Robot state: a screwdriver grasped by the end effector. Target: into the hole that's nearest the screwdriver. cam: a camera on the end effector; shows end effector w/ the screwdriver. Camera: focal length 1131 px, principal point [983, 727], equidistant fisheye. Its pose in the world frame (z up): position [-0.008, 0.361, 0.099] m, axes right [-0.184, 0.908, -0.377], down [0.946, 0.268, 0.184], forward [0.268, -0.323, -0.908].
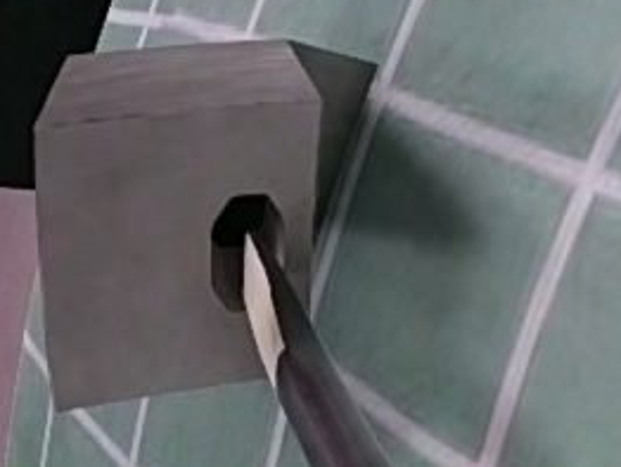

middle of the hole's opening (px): [247, 253]
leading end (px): [248, 264]
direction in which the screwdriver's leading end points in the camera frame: [-0.64, -0.65, 0.40]
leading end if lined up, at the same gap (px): [249, 262]
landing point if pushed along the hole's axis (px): [246, 256]
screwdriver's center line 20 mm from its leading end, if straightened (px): [266, 336]
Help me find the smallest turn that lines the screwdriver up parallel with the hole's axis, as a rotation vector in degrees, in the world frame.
[6, -3, 1]
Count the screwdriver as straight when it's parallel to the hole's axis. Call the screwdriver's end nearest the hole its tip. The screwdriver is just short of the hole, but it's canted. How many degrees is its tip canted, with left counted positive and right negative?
+5°
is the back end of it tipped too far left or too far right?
right
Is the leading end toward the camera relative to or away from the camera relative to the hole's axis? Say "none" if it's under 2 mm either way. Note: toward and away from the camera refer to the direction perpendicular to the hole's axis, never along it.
none
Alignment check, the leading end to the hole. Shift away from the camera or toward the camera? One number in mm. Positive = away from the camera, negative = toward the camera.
-0.2
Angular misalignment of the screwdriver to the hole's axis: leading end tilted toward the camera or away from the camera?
toward
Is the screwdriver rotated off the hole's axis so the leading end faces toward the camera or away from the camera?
toward
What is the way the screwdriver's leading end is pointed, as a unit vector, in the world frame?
[-0.39, -0.89, -0.24]
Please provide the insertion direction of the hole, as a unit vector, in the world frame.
[-0.36, -0.86, -0.35]
